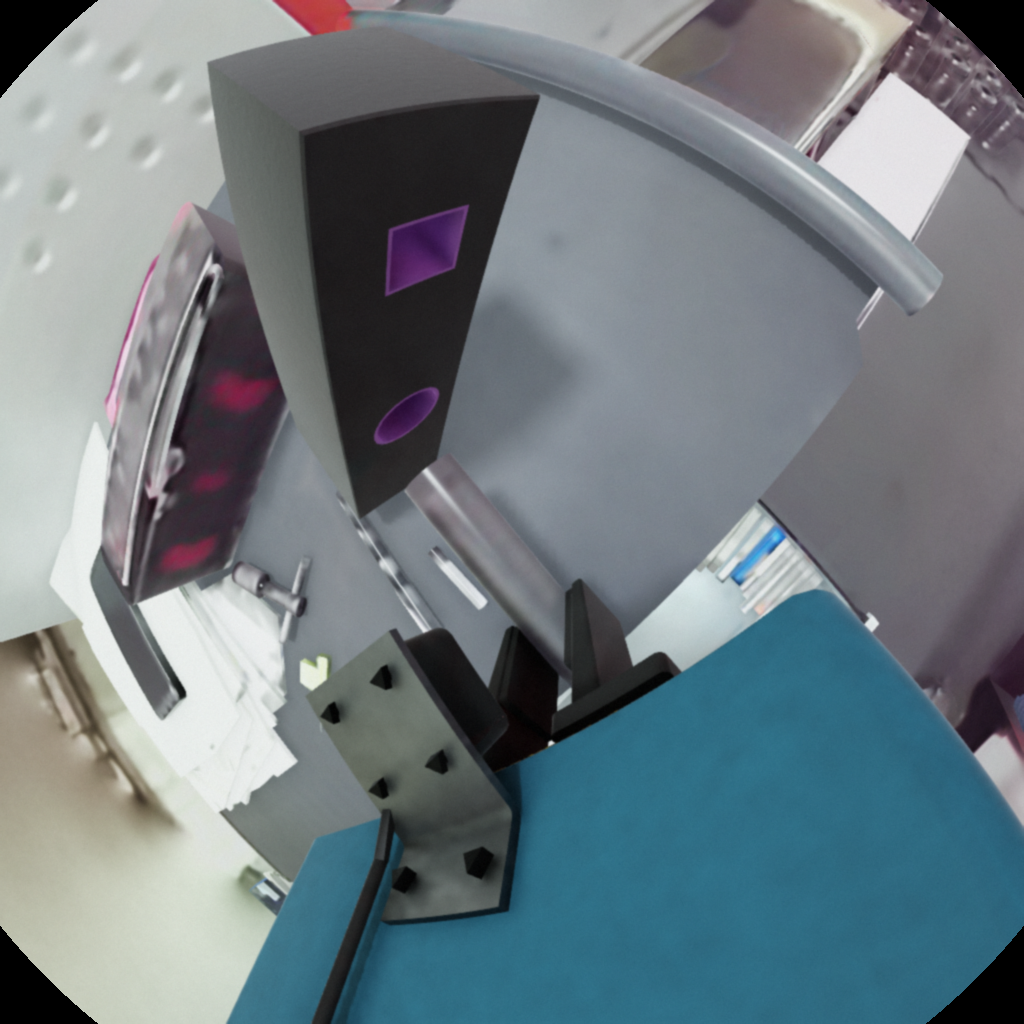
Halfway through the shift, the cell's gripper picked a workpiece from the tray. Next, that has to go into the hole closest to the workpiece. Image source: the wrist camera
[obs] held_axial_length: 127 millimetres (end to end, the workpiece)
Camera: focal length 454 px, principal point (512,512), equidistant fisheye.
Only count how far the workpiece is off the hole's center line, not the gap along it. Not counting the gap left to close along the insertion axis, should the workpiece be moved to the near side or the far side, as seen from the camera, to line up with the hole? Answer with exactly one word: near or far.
near

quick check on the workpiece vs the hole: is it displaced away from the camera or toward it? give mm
away from the camera, 2.2 mm

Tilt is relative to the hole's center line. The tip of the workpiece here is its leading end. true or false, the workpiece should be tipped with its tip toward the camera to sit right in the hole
false

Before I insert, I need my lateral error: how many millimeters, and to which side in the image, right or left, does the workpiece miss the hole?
6.3 mm, left

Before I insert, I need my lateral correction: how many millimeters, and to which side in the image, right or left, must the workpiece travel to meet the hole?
6.3 mm, right

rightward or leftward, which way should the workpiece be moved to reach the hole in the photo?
rightward
